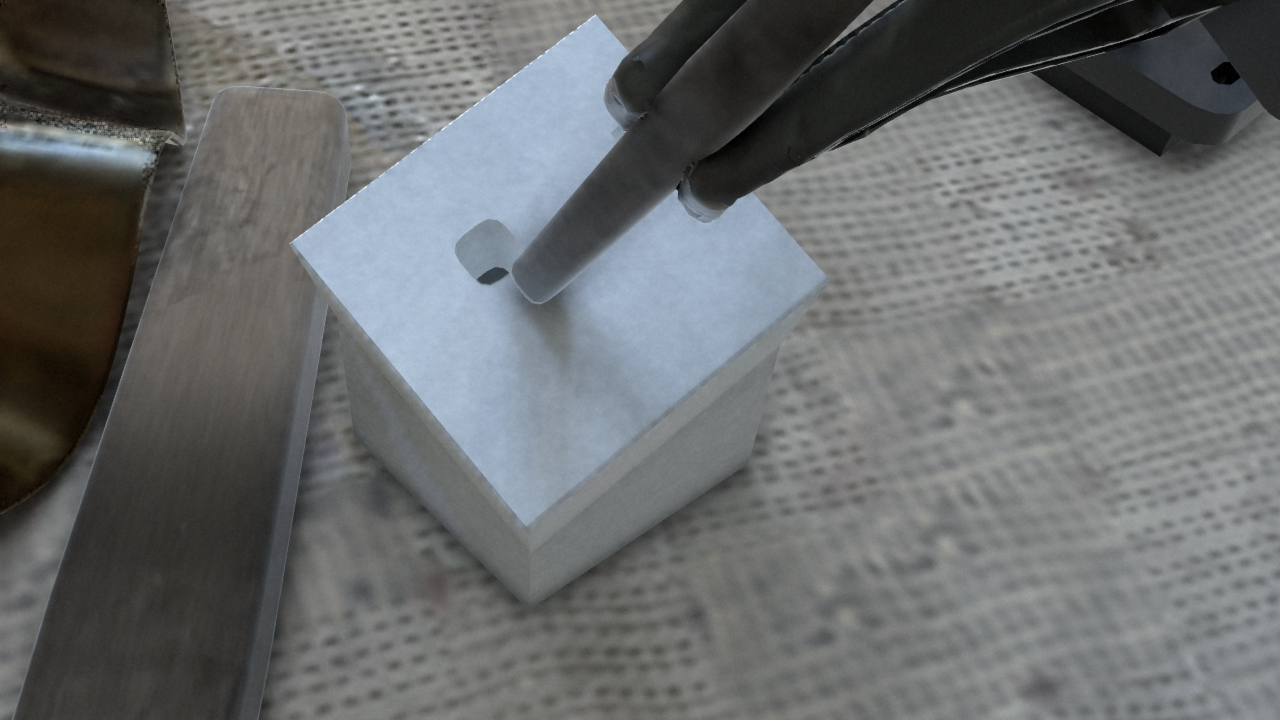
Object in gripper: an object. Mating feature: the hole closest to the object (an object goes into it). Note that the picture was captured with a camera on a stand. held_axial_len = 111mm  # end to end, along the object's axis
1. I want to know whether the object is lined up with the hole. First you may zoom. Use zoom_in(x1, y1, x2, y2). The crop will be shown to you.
zoom_in(430, 150, 690, 410)
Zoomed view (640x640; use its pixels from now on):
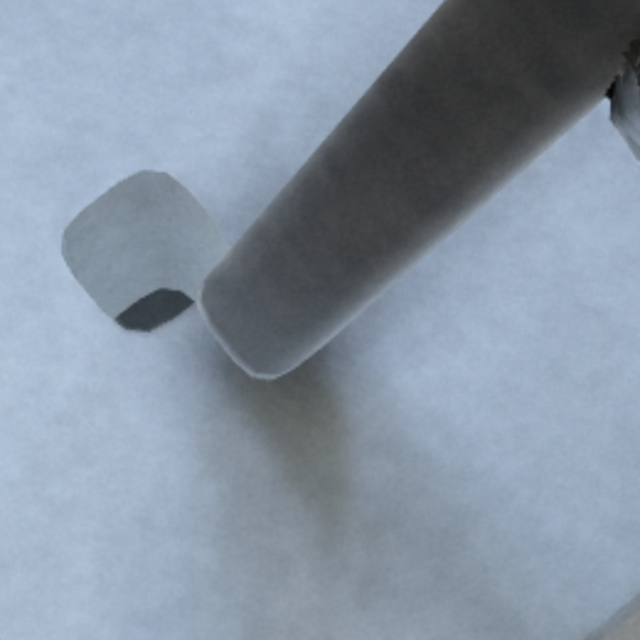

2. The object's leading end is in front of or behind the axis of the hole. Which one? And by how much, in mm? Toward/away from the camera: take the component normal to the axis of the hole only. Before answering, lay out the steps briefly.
Leading end at (266, 310), hole at (145, 250)
Gap along the axis ≈ 3.3 mm
Pushed straight in, it lands at (266, 325)
Its miss has a component of 86.0 px toward the viewer
Scale that way ≈ 16.64 px/mm
Offset = 86.0 / 16.64 = 5.2 mm
=> 5.2 mm in front

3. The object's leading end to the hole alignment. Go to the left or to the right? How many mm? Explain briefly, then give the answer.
Leading end at (266, 310), hole at (145, 250)
Gap along the axis ≈ 3.3 mm
Pushed straight in, it lands at (266, 325)
Its miss has a component of 113.0 px to the right
Scale that way ≈ 17.32 px/mm
Offset = 113.0 / 17.32 = 6.5 mm
=> 6.5 mm left

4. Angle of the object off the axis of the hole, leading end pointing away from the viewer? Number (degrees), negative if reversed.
5

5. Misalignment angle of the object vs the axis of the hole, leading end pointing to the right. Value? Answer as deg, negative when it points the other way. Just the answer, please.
-11

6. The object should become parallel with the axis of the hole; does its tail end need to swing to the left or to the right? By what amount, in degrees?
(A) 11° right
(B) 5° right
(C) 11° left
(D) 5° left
C
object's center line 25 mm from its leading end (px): (363, 212)
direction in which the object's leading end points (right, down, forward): [-0.27, 0.13, 0.95]
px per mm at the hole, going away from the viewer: 16.6
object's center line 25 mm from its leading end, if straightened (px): (261, 175)
